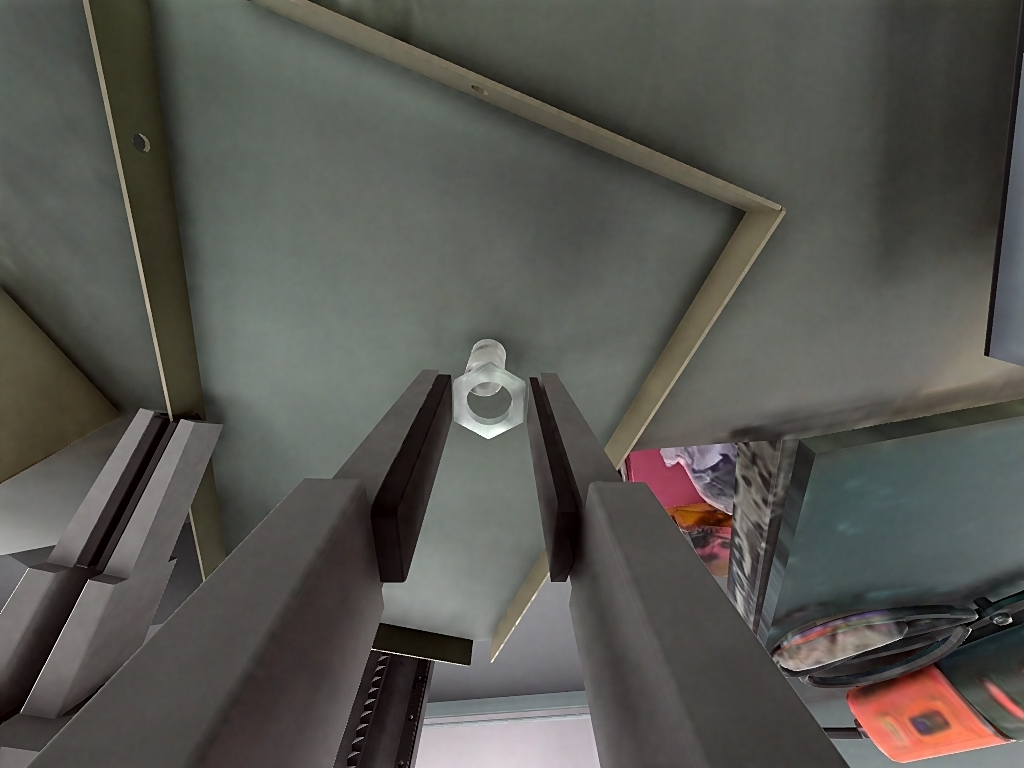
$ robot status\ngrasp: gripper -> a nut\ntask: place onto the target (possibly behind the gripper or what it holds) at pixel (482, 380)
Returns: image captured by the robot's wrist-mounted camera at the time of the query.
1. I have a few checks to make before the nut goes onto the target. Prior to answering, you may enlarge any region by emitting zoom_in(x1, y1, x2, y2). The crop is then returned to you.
zoom_in(450, 330, 570, 450)
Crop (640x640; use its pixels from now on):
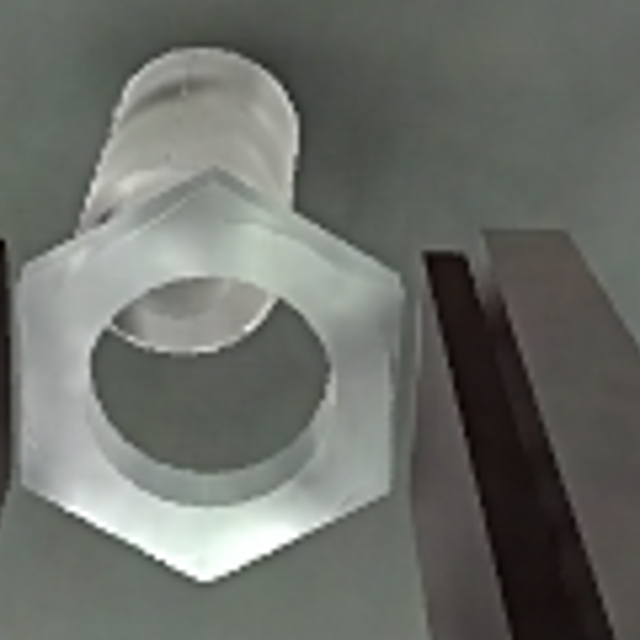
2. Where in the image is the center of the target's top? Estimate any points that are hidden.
[175, 269]
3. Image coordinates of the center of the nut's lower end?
[210, 364]
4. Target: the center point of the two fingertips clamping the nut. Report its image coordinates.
[211, 359]
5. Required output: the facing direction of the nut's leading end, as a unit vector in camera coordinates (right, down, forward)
[-0.05, -0.34, 0.94]
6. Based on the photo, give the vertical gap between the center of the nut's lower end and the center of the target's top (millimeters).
9 mm
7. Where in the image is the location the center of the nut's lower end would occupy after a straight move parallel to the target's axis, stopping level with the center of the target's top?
[225, 275]
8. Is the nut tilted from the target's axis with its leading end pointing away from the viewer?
yes
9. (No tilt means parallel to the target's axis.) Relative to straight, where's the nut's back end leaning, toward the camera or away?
It's leaning toward the camera.
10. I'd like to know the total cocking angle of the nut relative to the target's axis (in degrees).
10.1°
